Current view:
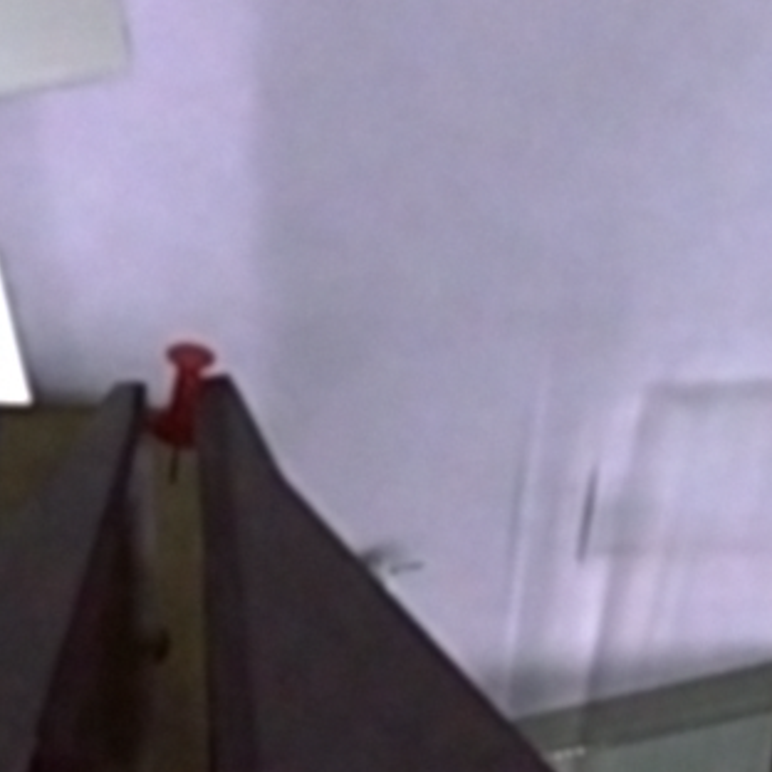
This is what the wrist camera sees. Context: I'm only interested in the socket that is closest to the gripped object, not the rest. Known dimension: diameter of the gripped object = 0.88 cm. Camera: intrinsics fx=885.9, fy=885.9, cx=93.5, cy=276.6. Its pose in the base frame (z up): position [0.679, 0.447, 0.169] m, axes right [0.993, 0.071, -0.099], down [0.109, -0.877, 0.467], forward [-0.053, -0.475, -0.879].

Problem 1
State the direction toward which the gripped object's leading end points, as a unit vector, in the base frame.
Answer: [0.00, -1.00, 0.08]
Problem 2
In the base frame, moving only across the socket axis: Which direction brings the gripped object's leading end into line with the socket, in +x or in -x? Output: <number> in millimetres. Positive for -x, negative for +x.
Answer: 1.9
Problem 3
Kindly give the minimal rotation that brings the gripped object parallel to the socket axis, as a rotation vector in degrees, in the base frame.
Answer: [5, 0, 0]
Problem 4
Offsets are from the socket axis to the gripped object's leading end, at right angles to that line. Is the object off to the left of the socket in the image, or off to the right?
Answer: It's off to the right.
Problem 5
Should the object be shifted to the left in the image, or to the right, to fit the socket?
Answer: It should be shifted to the left.
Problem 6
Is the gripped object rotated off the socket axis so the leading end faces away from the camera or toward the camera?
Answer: toward
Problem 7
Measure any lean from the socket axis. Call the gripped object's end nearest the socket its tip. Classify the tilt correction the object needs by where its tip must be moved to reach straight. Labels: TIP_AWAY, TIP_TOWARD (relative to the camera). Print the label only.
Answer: TIP_AWAY
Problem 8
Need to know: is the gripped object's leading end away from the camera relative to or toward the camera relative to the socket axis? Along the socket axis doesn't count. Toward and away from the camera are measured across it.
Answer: toward
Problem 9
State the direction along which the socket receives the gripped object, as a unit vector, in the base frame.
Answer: [0.00, -1.00, 0.00]
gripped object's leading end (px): [171, 487]
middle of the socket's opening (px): [136, 639]
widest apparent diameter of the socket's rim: 69 px
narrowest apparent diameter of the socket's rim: 56 px
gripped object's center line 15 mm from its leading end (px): [184, 398]
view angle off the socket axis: 40°
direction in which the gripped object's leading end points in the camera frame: [-0.08, 0.91, 0.40]
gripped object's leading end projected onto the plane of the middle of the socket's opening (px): [148, 650]
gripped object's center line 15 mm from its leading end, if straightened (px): [184, 403]
